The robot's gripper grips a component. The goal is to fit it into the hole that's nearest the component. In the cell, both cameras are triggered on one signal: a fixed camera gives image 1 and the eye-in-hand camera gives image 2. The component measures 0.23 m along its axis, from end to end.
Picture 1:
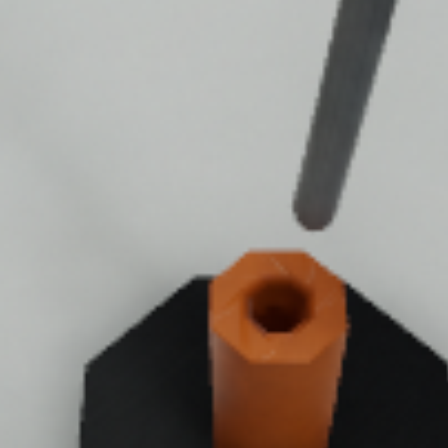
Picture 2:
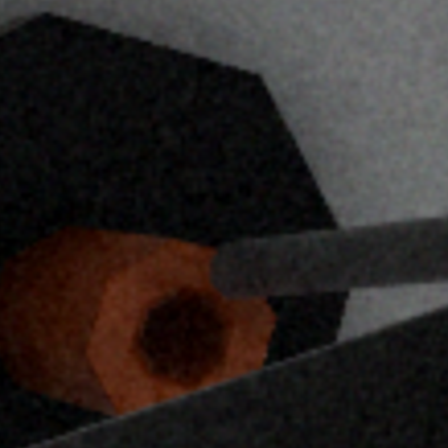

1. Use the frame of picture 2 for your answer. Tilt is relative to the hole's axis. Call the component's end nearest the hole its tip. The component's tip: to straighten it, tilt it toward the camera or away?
Away, by 3.9°.

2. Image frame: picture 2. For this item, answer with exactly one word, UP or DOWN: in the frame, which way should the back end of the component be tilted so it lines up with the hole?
DOWN

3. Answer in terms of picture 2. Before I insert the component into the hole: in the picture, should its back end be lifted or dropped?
Dropped

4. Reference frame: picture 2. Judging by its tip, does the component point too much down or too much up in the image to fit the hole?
down

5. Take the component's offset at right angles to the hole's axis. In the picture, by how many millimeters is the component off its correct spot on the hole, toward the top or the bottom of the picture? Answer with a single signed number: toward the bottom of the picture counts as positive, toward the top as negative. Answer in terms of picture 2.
-8 mm

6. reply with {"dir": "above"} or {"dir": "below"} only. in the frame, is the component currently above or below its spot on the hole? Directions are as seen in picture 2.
{"dir": "above"}

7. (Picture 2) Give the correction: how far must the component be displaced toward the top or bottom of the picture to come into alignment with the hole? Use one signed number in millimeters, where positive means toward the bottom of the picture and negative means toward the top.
+8 mm
